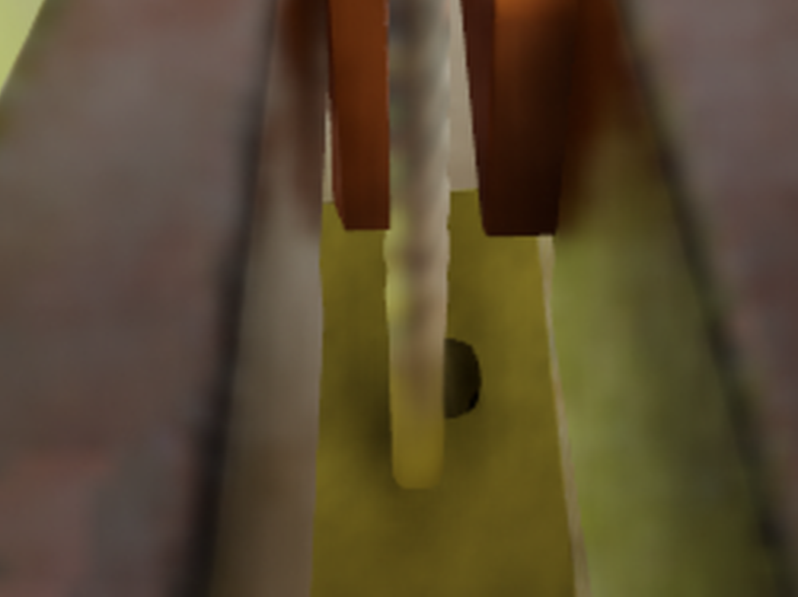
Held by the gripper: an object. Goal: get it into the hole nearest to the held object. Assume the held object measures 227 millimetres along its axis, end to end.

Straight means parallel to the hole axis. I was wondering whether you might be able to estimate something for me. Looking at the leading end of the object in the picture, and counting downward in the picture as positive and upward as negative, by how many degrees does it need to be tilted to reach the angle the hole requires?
-23.0°

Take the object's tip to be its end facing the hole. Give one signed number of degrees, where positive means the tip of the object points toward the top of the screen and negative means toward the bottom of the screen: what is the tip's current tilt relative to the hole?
-23.0

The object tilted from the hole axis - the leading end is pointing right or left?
left

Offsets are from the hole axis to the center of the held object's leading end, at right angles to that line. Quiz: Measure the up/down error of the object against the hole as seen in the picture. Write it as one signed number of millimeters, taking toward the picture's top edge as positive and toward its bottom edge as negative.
-7.6 mm

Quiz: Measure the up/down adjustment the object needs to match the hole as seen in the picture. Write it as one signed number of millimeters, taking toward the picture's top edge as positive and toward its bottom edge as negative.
+7.6 mm

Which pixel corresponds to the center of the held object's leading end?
(418, 463)

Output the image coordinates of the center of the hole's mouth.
(448, 377)

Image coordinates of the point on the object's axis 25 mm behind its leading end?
(417, 307)

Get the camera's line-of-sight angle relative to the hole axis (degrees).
12.0

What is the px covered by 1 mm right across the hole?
9.0

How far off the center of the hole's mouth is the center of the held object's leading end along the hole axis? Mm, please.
Unclear from nearly end-on: about 0 to 5 mm. A side view would settle it.

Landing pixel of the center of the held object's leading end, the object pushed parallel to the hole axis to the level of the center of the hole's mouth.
(423, 466)

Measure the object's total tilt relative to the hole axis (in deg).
25.4
